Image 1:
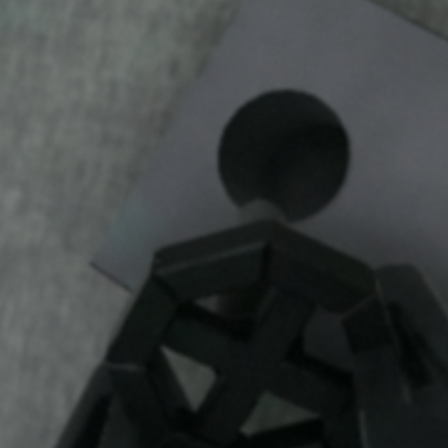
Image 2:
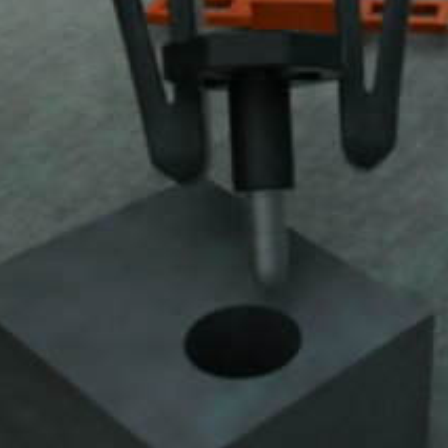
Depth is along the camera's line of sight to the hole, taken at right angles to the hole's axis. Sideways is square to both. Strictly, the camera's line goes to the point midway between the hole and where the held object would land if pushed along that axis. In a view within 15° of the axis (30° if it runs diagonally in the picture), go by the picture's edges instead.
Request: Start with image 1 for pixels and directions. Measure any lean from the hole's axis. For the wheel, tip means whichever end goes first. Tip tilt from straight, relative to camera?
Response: 29° away from the camera.
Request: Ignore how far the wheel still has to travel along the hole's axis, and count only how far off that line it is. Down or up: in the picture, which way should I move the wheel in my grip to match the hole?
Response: up
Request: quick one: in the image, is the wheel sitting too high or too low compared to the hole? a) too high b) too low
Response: b
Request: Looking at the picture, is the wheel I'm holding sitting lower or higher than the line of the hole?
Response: lower
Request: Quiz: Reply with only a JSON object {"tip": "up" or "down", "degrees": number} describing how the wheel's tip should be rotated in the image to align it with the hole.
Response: {"tip": "down", "degrees": 21}
